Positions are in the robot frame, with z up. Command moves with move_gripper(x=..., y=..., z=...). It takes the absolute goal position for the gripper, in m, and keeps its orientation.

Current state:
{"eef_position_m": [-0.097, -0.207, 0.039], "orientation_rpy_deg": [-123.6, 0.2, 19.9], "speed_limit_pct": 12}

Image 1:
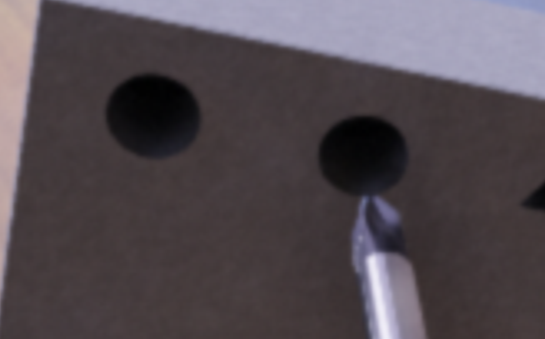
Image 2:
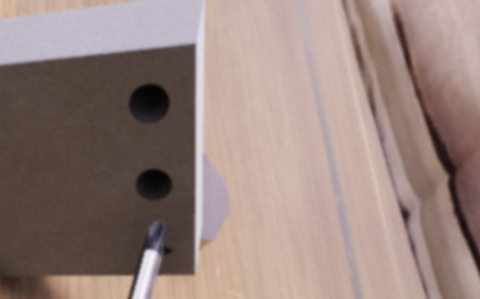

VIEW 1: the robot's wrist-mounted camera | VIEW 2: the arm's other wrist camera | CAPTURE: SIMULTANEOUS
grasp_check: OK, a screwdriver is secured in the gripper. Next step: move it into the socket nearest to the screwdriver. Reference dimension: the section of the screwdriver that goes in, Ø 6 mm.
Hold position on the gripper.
move_gripper(x=-0.097, y=-0.207, z=0.039)
